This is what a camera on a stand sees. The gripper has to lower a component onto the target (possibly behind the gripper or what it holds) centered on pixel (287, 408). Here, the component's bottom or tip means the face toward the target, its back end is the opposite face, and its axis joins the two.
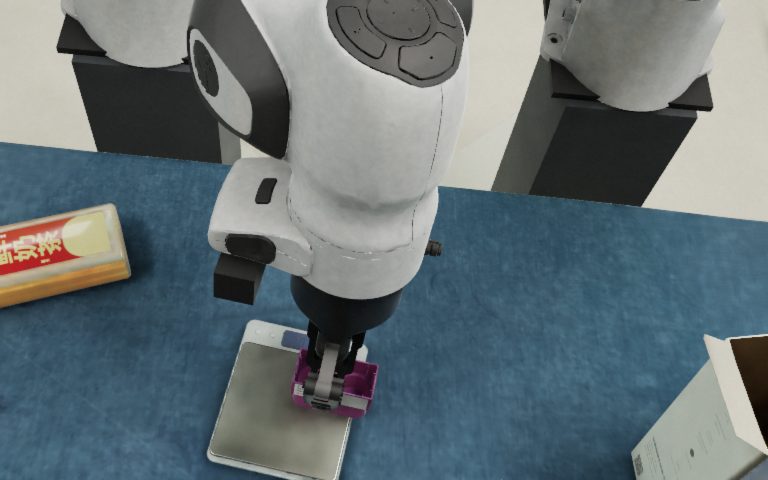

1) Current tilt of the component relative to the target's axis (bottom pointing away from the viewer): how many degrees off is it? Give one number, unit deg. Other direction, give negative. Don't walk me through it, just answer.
-8

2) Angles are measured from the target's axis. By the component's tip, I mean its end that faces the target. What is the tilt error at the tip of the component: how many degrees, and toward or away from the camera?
8° toward the camera

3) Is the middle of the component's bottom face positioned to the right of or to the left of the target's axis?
right

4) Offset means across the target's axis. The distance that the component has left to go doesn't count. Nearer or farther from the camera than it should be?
farther

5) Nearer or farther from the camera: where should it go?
nearer
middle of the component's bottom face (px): (330, 397)
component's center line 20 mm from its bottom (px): (333, 384)
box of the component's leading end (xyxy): [290, 374, 370, 420]
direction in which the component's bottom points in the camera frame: [-0.15, 0.62, 0.77]
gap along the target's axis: 5.6 mm
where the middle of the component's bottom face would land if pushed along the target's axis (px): (330, 399)
